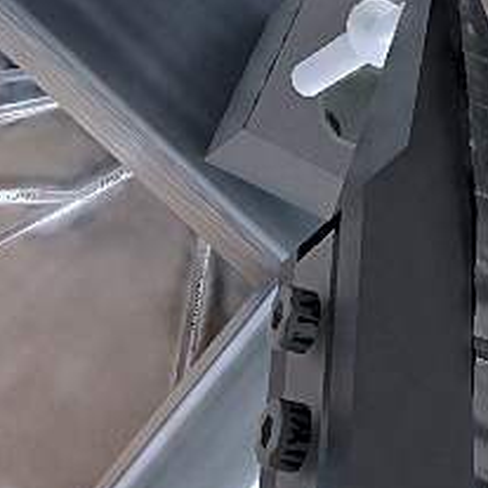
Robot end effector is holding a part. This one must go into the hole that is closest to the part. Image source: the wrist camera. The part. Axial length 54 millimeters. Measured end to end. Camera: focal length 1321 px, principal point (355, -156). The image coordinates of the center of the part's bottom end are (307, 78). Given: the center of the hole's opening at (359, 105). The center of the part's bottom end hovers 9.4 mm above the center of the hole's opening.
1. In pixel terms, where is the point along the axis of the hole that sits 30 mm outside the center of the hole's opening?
(423, 66)
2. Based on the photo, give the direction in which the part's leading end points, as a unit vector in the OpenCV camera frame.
[-0.40, 0.39, 0.83]
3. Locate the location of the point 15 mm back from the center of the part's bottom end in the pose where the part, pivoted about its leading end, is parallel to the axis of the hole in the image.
(334, 57)
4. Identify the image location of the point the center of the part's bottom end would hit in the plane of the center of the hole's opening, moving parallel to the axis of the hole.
(292, 90)
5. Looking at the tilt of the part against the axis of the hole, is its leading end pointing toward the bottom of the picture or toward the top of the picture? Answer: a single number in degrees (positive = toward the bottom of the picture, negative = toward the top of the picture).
4.0
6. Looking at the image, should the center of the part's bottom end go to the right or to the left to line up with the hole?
Right
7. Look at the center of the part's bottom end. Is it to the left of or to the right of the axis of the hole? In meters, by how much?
Left, 0.0102 m
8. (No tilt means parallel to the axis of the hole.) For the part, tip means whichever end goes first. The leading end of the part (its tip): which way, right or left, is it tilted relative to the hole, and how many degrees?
Left, 8.2°
